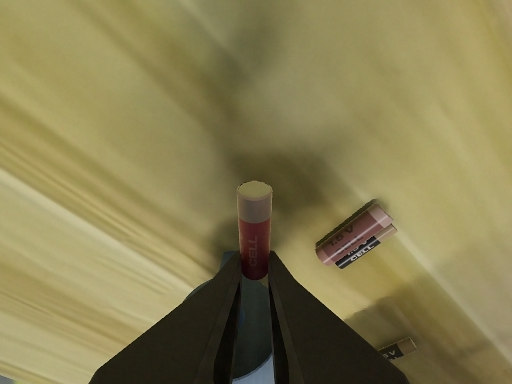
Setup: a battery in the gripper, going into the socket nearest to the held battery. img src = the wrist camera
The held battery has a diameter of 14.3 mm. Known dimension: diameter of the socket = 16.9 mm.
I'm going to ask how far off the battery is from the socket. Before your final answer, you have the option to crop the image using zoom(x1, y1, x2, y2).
zoom(130, 130, 380, 380)
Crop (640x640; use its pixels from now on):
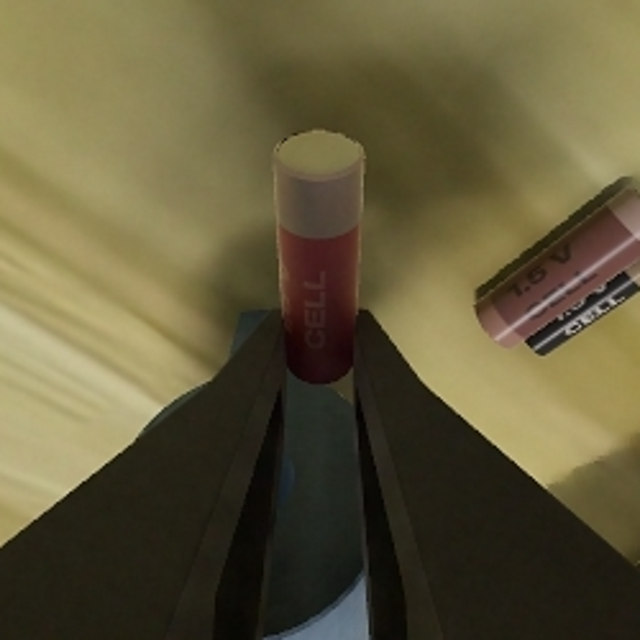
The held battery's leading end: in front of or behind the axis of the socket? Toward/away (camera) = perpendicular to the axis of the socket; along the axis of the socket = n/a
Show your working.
Leading end at (319, 359), socket at (251, 477)
Gap along the axis ≈ 18.8 mm
Pushed straight in, it lands at (320, 421)
Its miss has a component of 49.1 px away from the viewer
Scale that way ≈ 4.32 px/mm
Offset = 49.1 / 4.32 = 11.4 mm
Answer: Behind
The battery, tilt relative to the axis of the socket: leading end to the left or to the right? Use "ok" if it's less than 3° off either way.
ok
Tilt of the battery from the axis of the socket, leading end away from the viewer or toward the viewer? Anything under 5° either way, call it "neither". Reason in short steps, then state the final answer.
If it were straight, the battery would be seen about 44° from end-on
It's seen about 37° from end-on
Its rear end leans 44 - 37 = 7° toward the viewer, so its leading end points away from the viewer
Answer: Away
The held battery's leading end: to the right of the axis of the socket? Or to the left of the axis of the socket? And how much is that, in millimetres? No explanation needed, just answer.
14.8 mm right
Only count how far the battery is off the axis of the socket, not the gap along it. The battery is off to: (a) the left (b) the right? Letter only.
b
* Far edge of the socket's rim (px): (252, 439)
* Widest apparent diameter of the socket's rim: 88 px
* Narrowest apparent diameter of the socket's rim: 78 px
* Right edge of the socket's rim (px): (294, 473)
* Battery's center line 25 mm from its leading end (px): (319, 270)
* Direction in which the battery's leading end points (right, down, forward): [0.00, 0.84, 0.54]
